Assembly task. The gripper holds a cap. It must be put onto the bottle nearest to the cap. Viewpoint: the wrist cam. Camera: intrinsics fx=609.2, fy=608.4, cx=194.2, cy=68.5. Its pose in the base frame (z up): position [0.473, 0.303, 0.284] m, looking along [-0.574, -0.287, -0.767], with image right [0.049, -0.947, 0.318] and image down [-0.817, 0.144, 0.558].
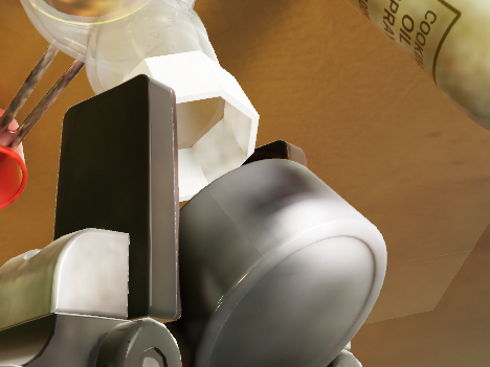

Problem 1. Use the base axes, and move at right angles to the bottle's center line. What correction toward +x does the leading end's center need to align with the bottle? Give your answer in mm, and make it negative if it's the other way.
-0.2

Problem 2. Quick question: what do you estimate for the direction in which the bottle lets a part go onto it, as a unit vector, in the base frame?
[0.00, 0.00, -1.00]

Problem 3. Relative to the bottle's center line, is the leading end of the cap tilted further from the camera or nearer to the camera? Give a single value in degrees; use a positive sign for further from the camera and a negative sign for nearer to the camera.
2.4

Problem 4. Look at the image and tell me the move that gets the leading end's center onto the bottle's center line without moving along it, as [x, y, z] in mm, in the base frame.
[-0.2, 0.0, 0.0]

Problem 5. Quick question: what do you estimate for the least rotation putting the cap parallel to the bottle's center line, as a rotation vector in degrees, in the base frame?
[-11, -7, 0]
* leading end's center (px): [235, 246]
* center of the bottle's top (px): [190, 151]
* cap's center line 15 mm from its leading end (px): [290, 311]
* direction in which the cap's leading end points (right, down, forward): [-0.49, -0.43, 0.76]
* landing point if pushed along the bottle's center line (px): [190, 150]
